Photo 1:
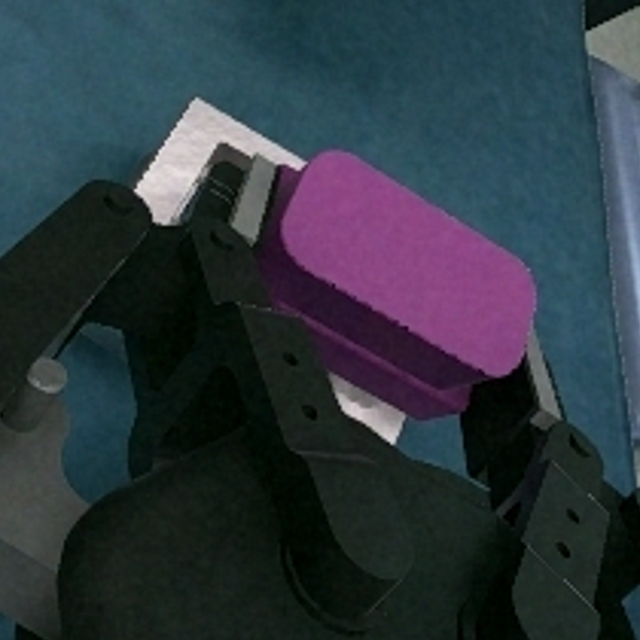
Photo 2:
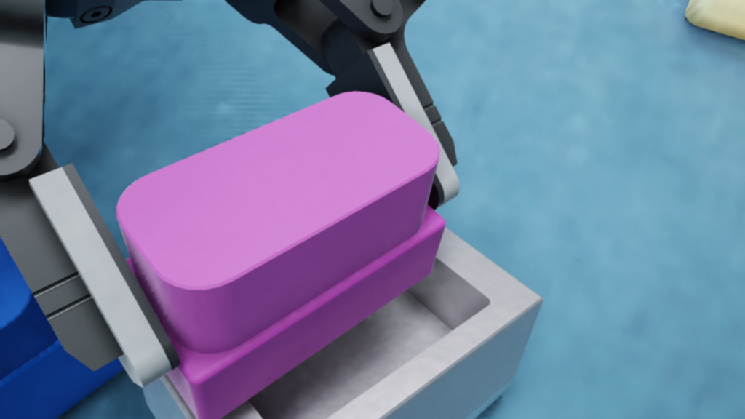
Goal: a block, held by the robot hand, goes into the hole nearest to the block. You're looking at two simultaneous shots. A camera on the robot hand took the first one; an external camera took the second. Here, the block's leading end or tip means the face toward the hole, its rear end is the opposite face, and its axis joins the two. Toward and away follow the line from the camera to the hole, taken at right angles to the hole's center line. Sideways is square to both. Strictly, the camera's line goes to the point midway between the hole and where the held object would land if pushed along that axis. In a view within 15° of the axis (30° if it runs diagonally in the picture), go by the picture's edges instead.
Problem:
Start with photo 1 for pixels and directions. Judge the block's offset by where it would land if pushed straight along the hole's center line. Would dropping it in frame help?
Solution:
No
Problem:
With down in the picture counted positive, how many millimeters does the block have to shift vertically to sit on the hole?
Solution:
-15.7 mm
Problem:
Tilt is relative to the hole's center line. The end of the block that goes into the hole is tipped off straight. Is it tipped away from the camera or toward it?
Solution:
toward
